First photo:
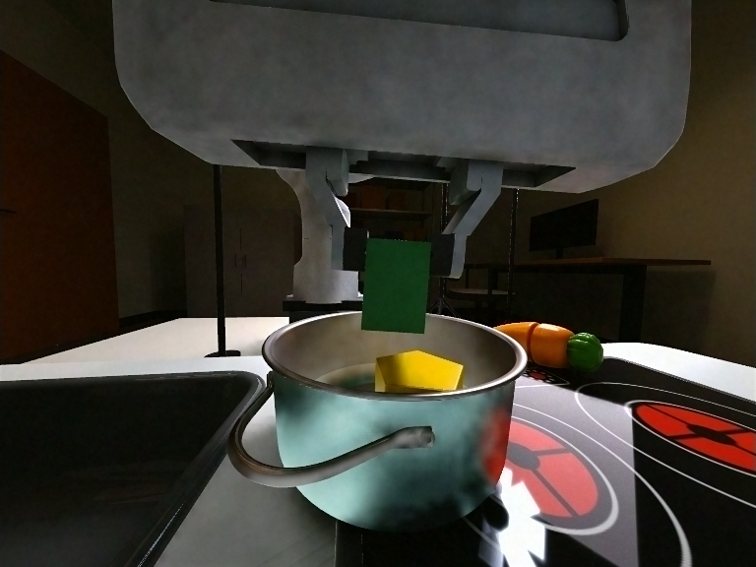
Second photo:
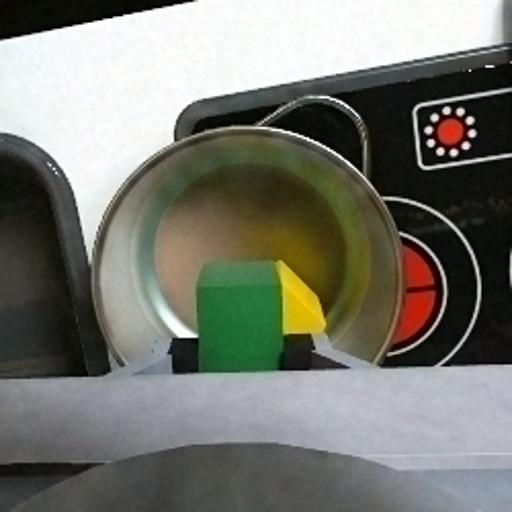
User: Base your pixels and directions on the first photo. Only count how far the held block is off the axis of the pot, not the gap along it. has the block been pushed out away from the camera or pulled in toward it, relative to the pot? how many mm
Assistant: pulled in toward the camera, 7.4 mm
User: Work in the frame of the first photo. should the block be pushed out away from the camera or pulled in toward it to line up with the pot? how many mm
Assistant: pushed out away from the camera, 7.4 mm
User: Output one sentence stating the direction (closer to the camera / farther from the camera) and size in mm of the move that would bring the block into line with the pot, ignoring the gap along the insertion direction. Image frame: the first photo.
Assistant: Move it 7.4 mm farther from the camera.
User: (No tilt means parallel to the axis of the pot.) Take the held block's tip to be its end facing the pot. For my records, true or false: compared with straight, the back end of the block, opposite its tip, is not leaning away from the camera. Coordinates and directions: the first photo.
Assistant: False
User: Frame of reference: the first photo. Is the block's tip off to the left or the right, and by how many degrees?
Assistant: The left, 3°
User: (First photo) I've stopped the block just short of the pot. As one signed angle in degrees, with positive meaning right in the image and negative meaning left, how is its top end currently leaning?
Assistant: 3°
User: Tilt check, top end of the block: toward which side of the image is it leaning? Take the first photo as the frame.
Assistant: Right
